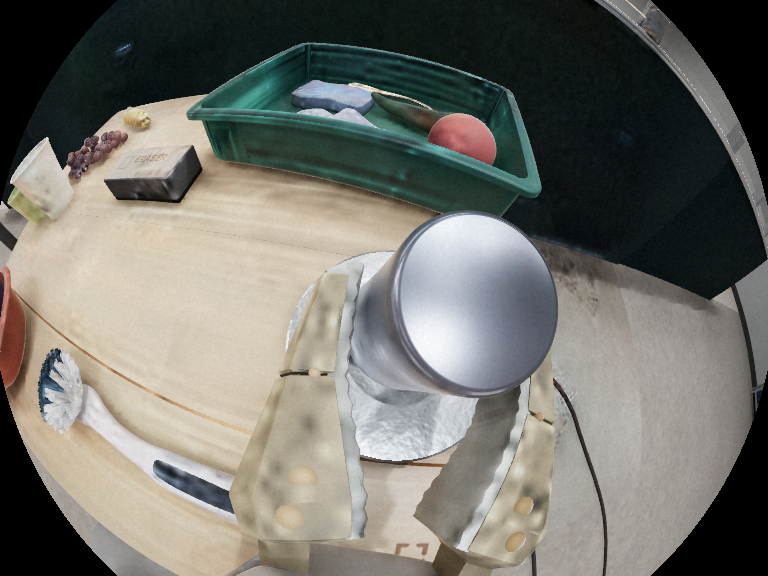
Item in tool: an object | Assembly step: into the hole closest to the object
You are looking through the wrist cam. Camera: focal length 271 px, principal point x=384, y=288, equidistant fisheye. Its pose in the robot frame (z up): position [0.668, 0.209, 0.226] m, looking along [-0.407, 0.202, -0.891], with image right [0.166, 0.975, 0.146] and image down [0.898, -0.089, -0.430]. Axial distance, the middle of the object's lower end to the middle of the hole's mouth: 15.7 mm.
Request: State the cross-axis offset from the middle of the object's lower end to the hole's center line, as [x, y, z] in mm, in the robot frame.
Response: [7.8, -1.6, 0.0]
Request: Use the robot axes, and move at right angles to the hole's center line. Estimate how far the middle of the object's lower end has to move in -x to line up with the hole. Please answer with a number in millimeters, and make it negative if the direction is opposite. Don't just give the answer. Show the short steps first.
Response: Move right ≈ -0.3 mm, along [0.17, 0.99, 0.00]
Move down in the image ≈ 8.0 mm, along [0.99, -0.17, 0.00]
x: -0.3 × 0.17 + 8.0 × 0.99 = 7.9 mm
So: -7.9
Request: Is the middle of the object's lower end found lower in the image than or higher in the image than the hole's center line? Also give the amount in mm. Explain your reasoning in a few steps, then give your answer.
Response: Bottom at x=407, y=328, hole at x=401, y=347
Gap along the axis ≈ 15.7 mm
Pushed straight in, it lands at x=401, y=335
Its miss has a component of 11.7 px up in the image
Scale that way ≈ 1.47 px/mm
Offset = 11.7 / 1.47 = 8.0 mm
So: higher, 8.0 mm
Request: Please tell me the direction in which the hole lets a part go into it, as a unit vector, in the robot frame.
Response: [0.00, 0.00, -1.00]
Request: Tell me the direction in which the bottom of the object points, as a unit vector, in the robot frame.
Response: [-0.22, 0.07, -0.97]
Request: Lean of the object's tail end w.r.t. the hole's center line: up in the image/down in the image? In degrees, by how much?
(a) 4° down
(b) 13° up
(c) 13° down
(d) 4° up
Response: c
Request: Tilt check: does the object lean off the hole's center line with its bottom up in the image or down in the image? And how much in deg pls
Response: up, 13°
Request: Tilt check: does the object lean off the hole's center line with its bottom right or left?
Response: right
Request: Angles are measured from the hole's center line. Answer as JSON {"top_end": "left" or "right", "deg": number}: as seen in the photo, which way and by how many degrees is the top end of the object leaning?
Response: {"top_end": "left", "deg": 2}
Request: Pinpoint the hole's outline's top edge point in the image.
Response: x=400, y=293
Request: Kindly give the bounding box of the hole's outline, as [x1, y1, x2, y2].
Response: [343, 294, 456, 405]
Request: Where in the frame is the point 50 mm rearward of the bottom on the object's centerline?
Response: x=429, y=320
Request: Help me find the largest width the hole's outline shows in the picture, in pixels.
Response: 115 px
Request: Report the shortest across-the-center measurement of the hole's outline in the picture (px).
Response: 109 px
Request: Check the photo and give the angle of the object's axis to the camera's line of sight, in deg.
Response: 12°
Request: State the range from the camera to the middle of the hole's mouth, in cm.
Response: 17.7 cm
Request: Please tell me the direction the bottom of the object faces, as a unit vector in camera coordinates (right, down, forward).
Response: [-0.11, 0.22, 0.97]
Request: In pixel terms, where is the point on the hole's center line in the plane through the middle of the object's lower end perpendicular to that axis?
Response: x=407, y=341
